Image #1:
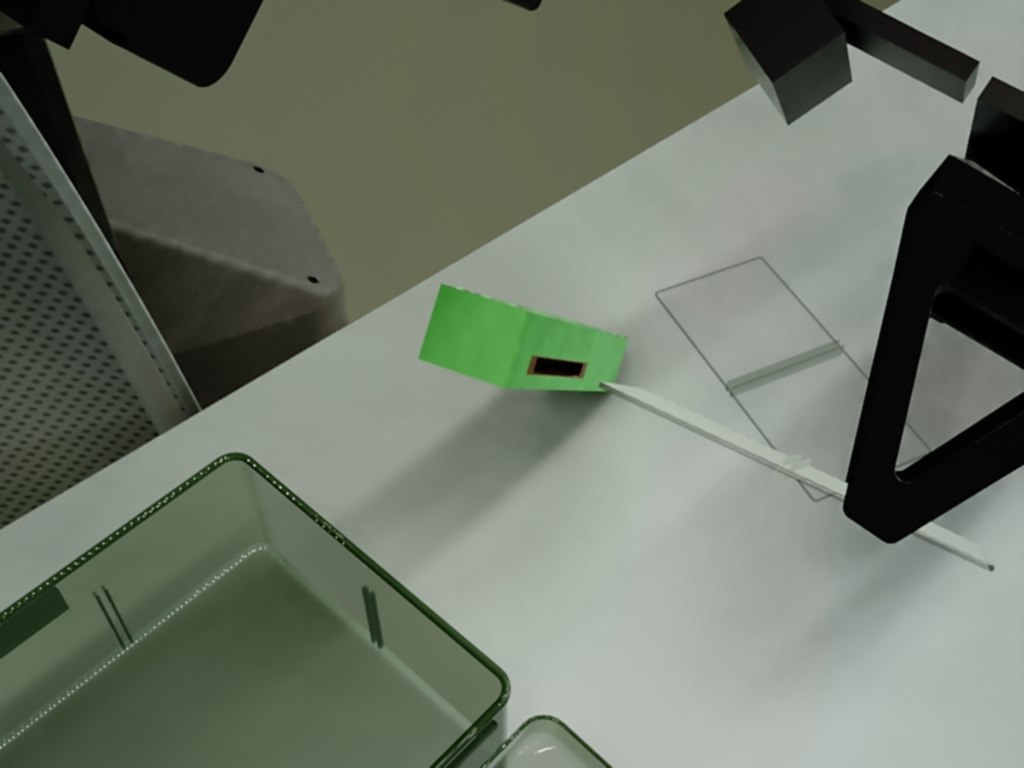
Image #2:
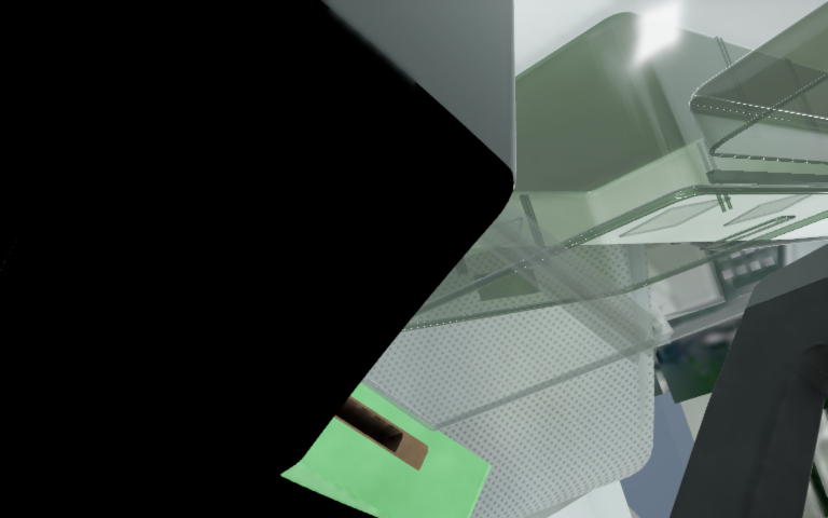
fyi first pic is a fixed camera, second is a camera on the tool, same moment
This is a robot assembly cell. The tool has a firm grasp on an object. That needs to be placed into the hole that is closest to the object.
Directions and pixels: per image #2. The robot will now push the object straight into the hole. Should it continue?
Not yet. Tilt the object's rear end 6° left and 4° down in the image, pivoting on its leading end. Then push it straight in.
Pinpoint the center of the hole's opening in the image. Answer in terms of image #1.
(560, 368)
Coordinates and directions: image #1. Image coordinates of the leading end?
(620, 387)
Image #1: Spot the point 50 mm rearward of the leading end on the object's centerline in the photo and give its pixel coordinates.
(780, 461)
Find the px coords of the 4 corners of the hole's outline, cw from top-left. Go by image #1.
(537, 357), (583, 363), (579, 376), (533, 373)
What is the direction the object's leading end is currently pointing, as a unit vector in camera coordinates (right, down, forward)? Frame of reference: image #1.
[-0.85, -0.41, 0.32]
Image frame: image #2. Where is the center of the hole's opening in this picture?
(289, 372)
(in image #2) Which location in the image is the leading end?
(323, 352)
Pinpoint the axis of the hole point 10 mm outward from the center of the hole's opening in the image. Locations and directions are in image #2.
(306, 361)
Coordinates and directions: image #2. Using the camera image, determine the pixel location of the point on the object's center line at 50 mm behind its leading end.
(490, 246)
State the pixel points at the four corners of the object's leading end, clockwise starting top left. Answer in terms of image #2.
(205, 265), (435, 426), (432, 433), (200, 272)
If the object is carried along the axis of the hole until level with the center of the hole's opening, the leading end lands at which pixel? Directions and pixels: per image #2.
(289, 374)
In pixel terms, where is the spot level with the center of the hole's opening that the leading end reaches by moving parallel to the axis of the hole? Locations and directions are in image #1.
(560, 367)
